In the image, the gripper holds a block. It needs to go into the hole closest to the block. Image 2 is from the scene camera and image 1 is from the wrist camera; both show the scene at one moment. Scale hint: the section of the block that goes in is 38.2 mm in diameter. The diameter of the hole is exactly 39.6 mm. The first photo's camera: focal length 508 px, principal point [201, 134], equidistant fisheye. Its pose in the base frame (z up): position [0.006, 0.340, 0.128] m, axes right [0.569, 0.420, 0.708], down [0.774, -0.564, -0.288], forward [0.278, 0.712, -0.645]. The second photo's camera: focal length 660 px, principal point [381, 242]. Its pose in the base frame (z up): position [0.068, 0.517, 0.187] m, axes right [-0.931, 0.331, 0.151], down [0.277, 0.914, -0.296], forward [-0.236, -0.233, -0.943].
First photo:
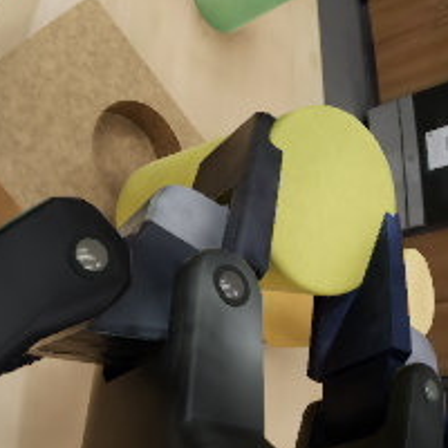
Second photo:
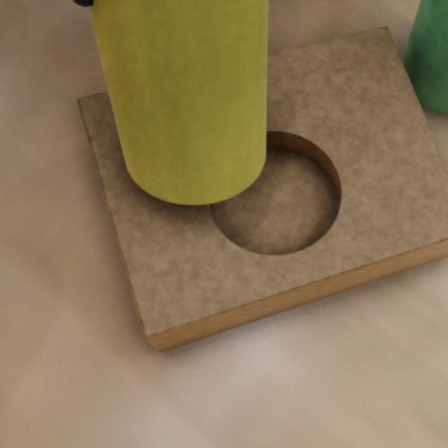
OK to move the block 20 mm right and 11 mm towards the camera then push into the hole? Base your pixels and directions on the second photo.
No. Swing the block's tail end 3° left and 18° towards the camera, pivoting on its leading end. Then make that move, and slide it straight in.
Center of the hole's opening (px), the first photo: [141, 156]
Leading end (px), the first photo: [171, 219]
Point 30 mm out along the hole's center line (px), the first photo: [205, 129]
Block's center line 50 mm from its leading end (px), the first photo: [265, 209]
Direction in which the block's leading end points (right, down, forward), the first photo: [-0.48, 0.19, 0.85]
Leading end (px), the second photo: [197, 154]
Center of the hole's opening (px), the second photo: [274, 191]
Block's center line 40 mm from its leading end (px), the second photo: [183, 36]
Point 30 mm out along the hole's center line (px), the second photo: [274, 147]
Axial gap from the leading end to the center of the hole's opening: 8 mm
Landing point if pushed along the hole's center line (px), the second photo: [200, 166]
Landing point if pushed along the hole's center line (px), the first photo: [154, 223]

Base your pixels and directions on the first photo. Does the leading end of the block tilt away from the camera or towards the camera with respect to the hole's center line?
Away

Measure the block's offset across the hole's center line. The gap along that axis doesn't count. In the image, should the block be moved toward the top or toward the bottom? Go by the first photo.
Top

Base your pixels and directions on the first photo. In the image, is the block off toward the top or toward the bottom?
Bottom
